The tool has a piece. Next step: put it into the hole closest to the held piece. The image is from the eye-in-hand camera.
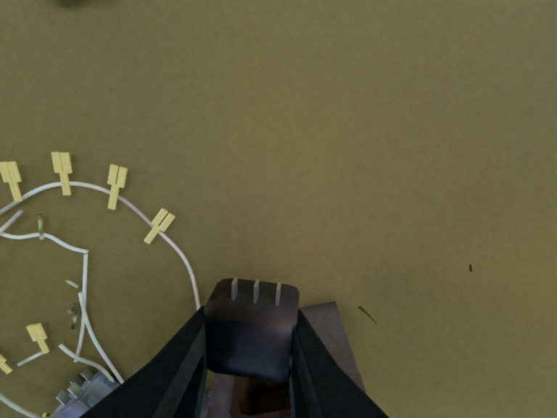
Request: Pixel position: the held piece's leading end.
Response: x=252, y=351

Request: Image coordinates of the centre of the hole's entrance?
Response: x=277, y=383

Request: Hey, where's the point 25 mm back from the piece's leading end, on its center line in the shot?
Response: x=254, y=289

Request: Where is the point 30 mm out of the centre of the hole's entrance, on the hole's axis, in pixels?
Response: x=261, y=321

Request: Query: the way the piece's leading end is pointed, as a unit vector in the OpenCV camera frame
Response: [-0.05, 0.93, 0.35]

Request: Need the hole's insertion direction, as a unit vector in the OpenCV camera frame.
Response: [0.20, 0.93, 0.29]

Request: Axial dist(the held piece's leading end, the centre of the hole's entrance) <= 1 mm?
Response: no

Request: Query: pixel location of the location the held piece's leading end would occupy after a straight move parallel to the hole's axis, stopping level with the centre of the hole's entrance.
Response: x=269, y=410

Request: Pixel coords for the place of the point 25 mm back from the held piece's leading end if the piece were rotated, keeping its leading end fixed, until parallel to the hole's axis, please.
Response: x=235, y=288

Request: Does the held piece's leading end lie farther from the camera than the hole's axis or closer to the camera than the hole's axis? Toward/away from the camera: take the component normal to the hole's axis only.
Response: closer

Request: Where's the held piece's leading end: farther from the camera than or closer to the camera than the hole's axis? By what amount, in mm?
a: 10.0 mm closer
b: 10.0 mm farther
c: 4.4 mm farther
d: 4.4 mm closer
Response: a

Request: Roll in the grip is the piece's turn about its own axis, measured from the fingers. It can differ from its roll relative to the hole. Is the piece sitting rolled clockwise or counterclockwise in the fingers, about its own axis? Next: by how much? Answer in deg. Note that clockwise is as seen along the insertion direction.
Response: clockwise, 9 degrees

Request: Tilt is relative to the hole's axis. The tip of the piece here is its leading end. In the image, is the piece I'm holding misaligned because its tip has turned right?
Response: No

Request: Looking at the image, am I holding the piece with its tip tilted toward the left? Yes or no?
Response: Yes

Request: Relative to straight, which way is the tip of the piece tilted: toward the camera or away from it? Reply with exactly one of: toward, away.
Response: away

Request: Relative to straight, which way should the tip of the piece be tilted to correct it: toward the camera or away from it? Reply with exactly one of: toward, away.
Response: toward

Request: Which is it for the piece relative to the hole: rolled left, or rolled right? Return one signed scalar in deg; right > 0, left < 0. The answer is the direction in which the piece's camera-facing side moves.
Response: -8

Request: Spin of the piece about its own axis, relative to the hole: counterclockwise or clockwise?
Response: clockwise
